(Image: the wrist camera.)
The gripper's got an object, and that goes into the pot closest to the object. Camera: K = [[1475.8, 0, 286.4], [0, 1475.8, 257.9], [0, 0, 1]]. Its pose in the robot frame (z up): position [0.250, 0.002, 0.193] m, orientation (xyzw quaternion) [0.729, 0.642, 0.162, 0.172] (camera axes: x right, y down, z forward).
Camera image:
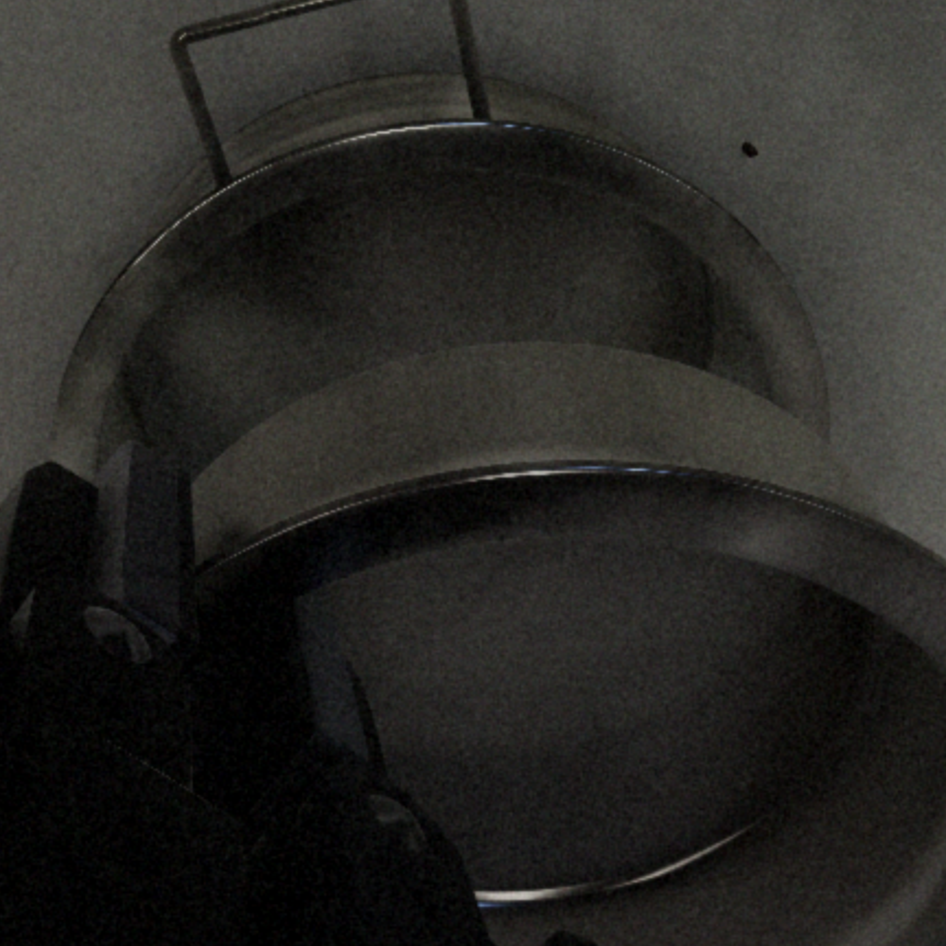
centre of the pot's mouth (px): (439, 483)
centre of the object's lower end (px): (509, 650)
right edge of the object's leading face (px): (896, 597)
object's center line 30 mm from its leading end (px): (543, 883)
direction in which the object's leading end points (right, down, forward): [0.02, -0.50, 0.86]
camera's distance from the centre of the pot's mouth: 19.0 cm
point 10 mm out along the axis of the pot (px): (448, 532)
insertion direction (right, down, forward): [-0.02, -0.46, 0.89]
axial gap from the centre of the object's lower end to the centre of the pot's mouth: 27 mm
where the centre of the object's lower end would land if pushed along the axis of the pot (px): (477, 504)
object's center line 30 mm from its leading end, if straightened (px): (556, 873)
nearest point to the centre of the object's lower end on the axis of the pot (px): (465, 627)
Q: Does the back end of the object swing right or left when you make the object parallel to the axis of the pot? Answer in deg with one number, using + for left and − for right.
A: -3
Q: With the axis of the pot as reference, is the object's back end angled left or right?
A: left
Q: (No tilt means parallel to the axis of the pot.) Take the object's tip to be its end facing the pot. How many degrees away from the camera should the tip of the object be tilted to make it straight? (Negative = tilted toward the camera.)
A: 2°
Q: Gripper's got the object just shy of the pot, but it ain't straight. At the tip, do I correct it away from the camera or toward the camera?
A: Away
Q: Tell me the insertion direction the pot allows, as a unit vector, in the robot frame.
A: [0.00, 0.00, -1.00]
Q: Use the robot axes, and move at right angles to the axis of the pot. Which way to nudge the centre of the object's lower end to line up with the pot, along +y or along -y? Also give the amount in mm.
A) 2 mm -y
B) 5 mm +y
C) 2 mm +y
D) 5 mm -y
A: D
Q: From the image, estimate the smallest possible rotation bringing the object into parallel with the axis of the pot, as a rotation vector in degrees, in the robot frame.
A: [-3, -2, 0]
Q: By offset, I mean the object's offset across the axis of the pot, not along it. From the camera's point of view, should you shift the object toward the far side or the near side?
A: The near side
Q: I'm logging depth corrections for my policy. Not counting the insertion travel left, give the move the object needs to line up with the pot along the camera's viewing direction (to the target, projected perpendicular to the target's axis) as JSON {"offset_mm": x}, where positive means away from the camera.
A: {"offset_mm": -4}
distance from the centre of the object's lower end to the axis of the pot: 6 mm
